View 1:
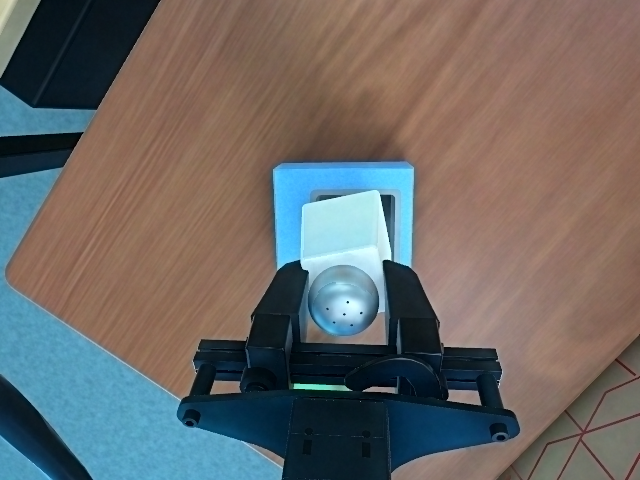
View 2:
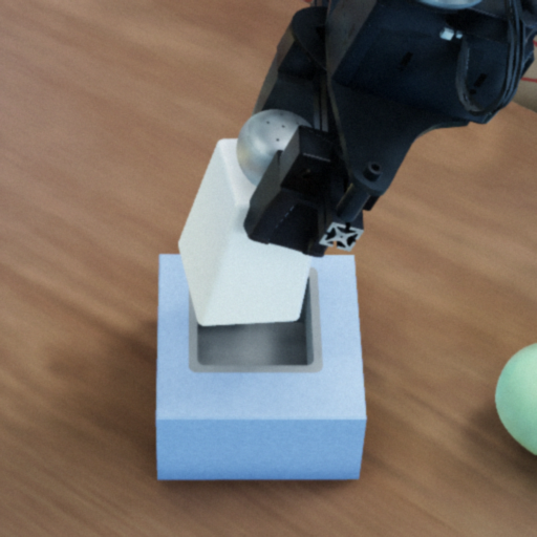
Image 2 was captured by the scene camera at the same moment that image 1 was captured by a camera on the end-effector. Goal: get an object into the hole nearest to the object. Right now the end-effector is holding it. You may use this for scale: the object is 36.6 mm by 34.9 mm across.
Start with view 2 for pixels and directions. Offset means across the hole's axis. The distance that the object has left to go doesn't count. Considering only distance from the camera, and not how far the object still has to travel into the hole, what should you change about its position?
Move it farther from the camera

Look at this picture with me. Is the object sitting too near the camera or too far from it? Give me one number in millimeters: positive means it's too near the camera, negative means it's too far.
+4.3 mm

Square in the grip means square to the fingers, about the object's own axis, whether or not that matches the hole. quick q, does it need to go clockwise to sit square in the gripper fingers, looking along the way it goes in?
yes

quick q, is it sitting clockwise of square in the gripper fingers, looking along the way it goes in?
no

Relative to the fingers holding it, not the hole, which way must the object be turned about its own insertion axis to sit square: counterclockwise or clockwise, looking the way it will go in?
Clockwise

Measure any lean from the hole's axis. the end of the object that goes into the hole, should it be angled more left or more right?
right

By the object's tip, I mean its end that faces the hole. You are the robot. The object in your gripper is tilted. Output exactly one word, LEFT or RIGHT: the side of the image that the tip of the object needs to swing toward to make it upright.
RIGHT

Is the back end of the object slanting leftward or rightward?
It slants rightward.

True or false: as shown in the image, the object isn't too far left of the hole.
False

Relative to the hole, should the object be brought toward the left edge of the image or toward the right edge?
It should be brought toward the right edge.

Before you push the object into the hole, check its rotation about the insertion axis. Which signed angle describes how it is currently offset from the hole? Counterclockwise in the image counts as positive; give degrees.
+12°
